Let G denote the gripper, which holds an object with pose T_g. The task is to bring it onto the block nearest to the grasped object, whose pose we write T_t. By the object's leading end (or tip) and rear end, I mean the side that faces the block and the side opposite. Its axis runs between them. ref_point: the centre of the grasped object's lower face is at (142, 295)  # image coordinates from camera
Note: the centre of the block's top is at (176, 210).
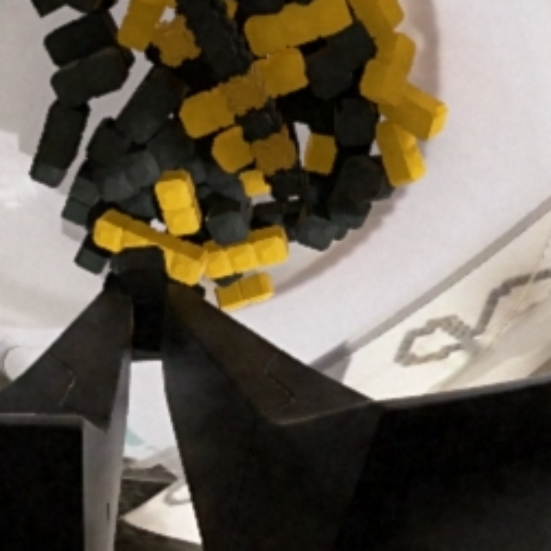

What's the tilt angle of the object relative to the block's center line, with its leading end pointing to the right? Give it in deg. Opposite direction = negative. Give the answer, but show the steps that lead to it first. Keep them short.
Leading end at (142, 295)
10 mm back along its center line: (146, 331)
If it were straight, that would be at (131, 329)
The difference has a component of 14.5 px to the right
At about 5.69 px/mm, that's 14.5 / 5.69 = 2.5 mm
Its rear end leans asin(2.5 / 10) = 14° that way, so its leading end points to the left
So: -14
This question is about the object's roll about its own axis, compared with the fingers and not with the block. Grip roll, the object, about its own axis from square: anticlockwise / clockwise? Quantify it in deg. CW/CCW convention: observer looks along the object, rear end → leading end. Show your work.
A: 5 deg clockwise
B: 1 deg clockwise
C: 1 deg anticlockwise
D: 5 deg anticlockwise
Across its leading end, its midline runs from (120, 296) to (165, 293)
Square in the fingers, that would run from (120, 294) to (164, 294)
So it's rolled about 5° anticlockwise
So: D
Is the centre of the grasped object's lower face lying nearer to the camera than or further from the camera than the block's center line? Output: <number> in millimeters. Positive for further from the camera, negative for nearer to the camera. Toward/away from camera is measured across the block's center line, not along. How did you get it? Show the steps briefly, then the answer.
Leading end at (142, 295), block at (176, 210)
Gap along the axis ≈ 31.2 mm
Pushed straight on, it lands at (168, 211)
Its miss has a component of 3.7 px further from the camera
Scale that way ≈ 3.68 px/mm
Offset = 3.7 / 3.68 = 1.0 mm
So: +1.0
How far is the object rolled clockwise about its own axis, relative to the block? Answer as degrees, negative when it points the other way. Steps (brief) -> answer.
Across its leading end, its midline runs from (120, 296) to (165, 293)
Matched to the block, that would run from (121, 300) to (164, 289)
So it's rolled about 15° clockwise
So: +15
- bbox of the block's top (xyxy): [154, 181, 198, 237]
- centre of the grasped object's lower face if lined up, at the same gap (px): (152, 293)
